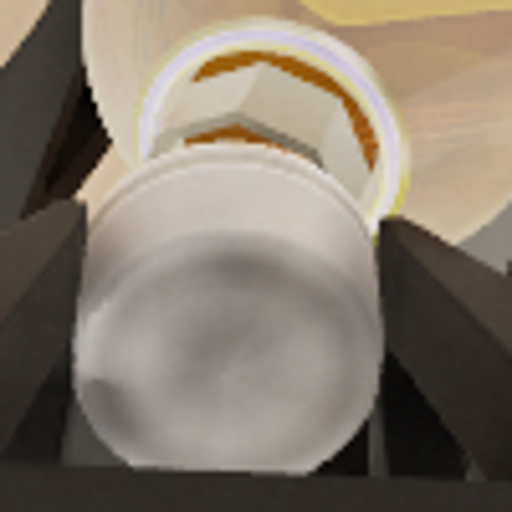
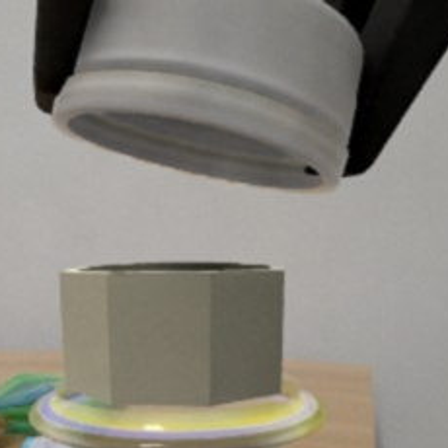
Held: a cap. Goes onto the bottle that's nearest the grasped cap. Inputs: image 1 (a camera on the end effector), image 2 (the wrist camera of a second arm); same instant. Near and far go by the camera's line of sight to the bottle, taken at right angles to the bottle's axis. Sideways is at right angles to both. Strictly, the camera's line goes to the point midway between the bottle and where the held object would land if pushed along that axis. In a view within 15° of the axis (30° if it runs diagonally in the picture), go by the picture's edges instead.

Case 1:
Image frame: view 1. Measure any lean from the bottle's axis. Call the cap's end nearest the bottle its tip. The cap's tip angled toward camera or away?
away

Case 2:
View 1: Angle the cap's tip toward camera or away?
toward

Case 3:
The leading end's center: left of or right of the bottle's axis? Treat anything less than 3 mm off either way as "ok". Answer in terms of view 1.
ok

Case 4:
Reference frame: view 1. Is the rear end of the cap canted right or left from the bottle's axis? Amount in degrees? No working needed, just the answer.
13° right

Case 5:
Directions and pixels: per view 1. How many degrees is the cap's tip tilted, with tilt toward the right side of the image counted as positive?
-13°
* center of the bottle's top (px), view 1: (236, 214)
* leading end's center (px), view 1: (227, 277)
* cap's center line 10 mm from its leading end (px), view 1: (228, 333)
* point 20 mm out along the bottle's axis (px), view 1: (185, 315)
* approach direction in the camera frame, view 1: [0.20, -0.36, 0.91]
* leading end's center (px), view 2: (194, 152)
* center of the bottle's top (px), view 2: (175, 266)
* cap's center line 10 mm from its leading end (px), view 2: (216, 66)
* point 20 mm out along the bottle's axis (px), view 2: (172, 81)
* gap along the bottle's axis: 12.2 mm
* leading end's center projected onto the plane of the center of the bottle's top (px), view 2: (196, 265)
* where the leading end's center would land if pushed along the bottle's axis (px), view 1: (256, 218)

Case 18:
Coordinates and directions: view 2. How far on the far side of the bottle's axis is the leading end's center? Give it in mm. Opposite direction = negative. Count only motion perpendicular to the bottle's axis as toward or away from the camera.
0.3
